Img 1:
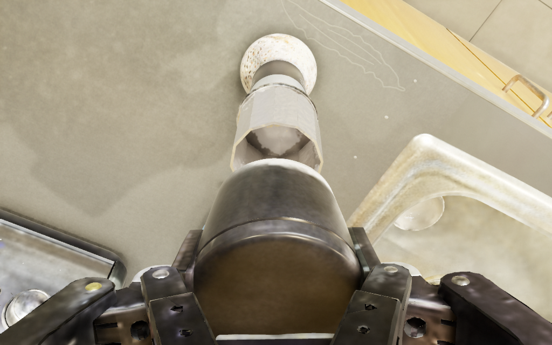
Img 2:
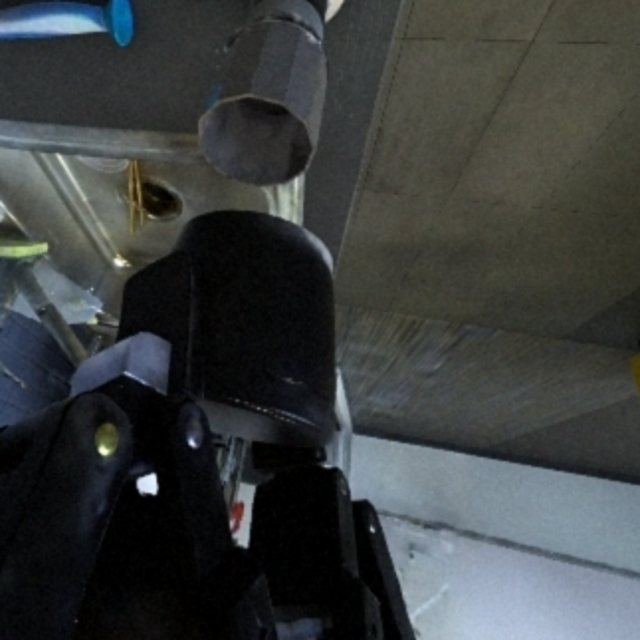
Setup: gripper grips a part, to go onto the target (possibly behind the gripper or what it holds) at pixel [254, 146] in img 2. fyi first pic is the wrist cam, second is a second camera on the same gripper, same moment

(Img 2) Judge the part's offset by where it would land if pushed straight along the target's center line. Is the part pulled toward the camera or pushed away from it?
pulled

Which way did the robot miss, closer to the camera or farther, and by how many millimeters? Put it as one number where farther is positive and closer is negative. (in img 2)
-6.6 mm

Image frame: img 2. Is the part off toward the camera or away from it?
toward

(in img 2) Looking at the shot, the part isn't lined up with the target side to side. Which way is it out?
Right
